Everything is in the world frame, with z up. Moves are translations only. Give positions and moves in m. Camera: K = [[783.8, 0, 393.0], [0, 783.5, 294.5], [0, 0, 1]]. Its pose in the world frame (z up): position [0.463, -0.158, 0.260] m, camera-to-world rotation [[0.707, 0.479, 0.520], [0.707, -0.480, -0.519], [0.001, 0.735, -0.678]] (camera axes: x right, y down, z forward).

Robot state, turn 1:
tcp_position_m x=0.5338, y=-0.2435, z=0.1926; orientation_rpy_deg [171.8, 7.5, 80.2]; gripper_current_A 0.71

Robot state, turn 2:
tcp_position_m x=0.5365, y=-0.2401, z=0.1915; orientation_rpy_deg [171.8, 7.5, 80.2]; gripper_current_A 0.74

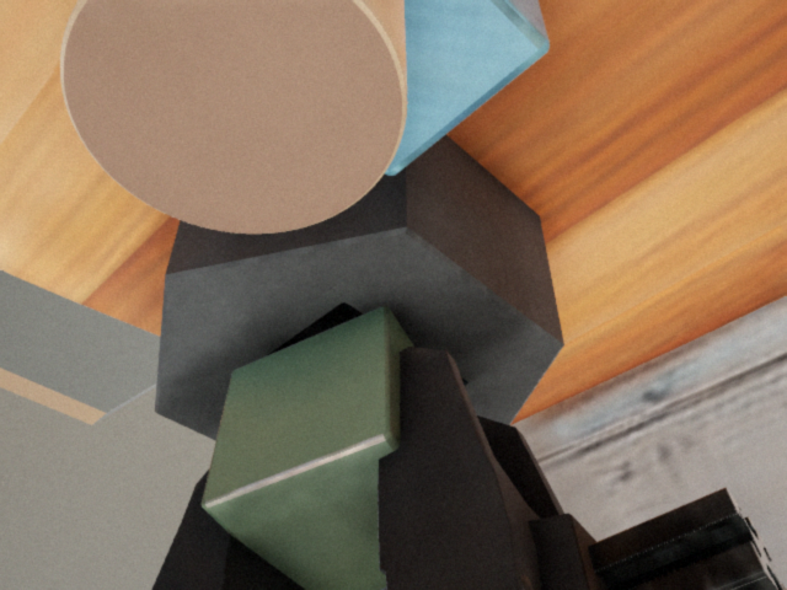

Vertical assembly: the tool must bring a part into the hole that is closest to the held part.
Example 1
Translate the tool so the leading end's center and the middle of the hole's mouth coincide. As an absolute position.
x=0.5377, y=-0.2424, z=0.1870

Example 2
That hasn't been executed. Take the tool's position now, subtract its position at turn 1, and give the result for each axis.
x=0.0027, y=0.0034, z=-0.0011
